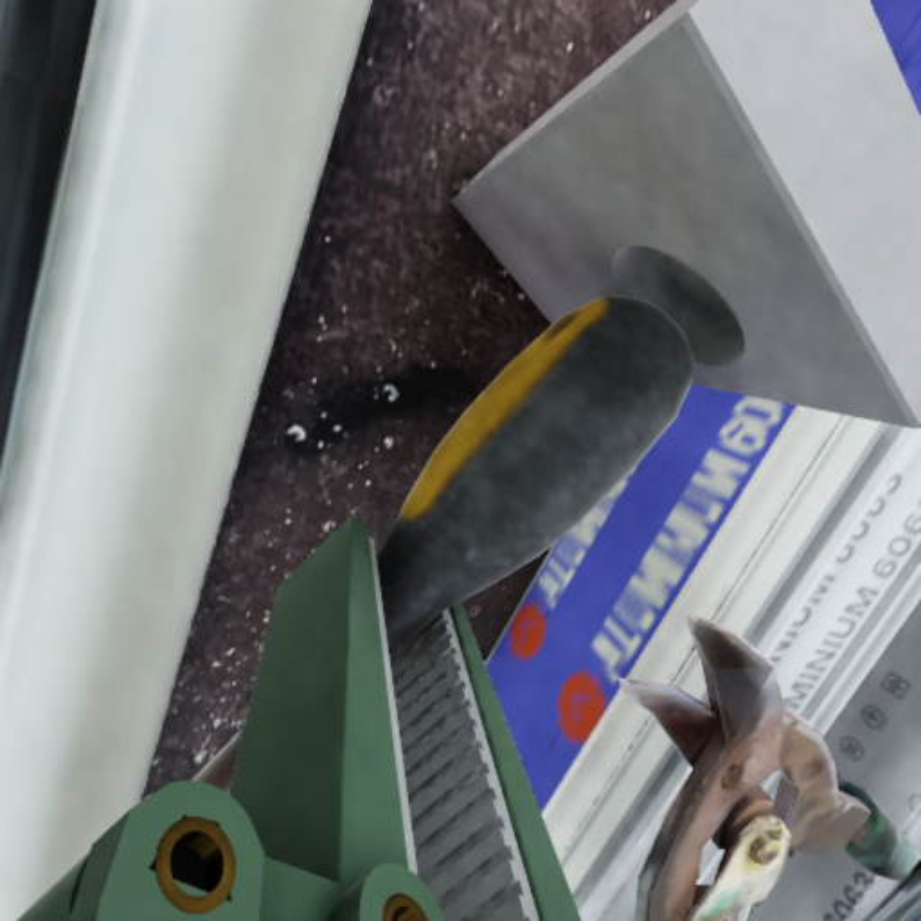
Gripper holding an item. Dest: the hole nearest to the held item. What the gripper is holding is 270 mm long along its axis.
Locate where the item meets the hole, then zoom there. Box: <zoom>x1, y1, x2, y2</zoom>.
<zoom>290, 0, 840, 550</zoom>
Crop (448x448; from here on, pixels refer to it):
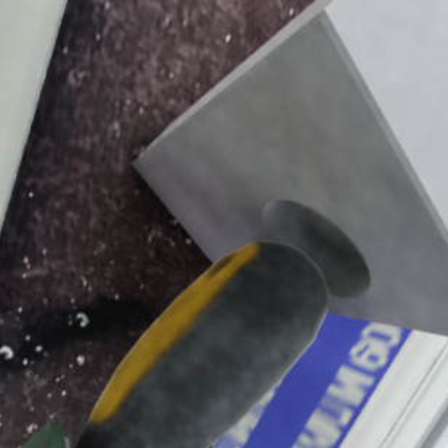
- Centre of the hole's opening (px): (312, 251)
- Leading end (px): (303, 260)
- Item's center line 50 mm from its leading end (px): (162, 407)
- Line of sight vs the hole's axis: 66°
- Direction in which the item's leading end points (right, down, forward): [0.69, -0.72, -0.05]
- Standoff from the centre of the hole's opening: 0.7 mm
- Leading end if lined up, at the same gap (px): (310, 253)
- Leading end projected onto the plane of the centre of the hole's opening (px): (305, 258)
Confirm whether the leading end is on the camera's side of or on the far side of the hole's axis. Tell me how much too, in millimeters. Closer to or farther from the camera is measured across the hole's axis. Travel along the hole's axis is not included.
Far side, 5.4 mm
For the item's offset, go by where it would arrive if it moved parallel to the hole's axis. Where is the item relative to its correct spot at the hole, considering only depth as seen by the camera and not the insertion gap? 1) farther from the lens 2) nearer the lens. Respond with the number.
1
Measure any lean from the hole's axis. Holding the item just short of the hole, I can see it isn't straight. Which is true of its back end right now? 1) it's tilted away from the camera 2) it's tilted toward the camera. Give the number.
1
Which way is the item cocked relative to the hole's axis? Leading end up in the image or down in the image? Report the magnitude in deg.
Up, 1°
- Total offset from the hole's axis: 5.4 mm
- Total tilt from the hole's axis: 3°
